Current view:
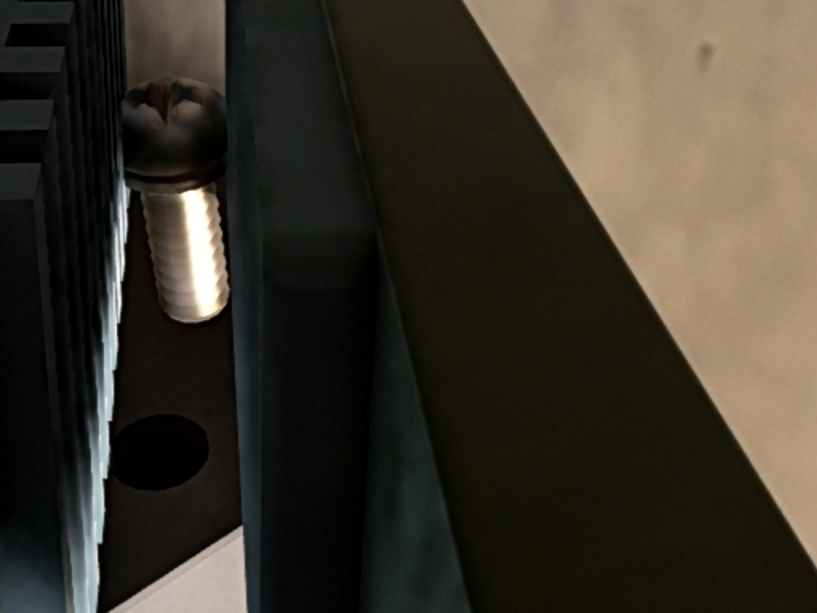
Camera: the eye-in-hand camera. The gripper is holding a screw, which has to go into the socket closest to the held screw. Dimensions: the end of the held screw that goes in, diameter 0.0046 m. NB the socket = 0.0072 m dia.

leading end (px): x=194, y=299
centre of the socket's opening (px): x=158, y=451
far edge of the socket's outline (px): x=154, y=414
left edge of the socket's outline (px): x=107, y=460
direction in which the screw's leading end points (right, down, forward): [0.08, 0.80, 0.60]
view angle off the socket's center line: 45 degrees
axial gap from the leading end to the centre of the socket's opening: 12.8 mm
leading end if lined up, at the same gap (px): x=135, y=311
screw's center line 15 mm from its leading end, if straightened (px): x=168, y=105
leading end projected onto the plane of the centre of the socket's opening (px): x=213, y=438

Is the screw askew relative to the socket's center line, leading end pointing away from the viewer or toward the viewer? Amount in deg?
away, 4 degrees

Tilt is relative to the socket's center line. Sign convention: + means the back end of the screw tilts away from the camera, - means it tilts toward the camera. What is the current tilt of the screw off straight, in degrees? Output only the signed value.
-4

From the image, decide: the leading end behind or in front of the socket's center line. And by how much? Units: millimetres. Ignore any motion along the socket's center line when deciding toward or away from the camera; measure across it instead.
behind, 0.2 mm

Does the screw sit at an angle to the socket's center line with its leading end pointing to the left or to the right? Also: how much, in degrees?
right, 1 degree
